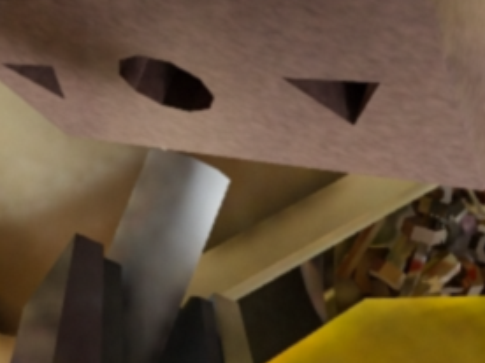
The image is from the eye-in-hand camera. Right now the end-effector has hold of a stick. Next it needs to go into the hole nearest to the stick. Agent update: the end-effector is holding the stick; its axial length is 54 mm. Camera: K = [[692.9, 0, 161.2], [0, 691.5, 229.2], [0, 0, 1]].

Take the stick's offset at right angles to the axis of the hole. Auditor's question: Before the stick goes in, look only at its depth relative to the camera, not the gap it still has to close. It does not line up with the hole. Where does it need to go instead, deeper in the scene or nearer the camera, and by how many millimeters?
Deeper in the scene, 1.1 mm

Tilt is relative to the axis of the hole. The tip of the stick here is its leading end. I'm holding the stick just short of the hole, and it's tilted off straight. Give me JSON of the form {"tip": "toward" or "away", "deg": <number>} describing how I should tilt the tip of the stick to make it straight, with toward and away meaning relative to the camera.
{"tip": "away", "deg": 5}

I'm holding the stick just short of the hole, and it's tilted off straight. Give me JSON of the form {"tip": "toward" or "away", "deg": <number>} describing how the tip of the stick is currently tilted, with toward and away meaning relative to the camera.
{"tip": "toward", "deg": 5}

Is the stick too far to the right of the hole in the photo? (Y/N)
Y

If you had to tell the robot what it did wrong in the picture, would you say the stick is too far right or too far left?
I'd say it's too far right.

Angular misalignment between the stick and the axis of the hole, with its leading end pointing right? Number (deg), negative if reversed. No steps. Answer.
0

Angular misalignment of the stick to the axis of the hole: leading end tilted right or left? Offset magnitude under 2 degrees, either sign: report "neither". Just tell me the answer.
neither
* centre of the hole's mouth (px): (165, 85)
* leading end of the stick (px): (189, 167)
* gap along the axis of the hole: 10.6 mm
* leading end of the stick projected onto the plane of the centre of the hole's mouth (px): (214, 101)
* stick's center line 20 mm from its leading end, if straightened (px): (136, 300)
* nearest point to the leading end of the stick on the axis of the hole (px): (138, 149)
